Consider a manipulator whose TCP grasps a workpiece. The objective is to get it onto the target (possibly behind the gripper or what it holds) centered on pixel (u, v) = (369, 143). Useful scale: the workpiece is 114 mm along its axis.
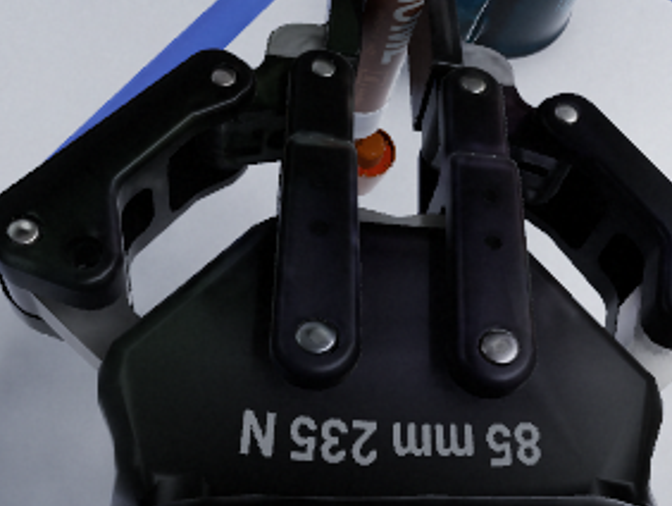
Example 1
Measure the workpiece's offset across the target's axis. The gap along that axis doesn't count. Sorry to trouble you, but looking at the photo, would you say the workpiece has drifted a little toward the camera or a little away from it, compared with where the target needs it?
away
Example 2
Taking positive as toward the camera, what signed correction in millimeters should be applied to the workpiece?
+6 mm
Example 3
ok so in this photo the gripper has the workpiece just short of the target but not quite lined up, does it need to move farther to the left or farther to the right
farther to the right
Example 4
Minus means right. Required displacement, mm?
-8 mm
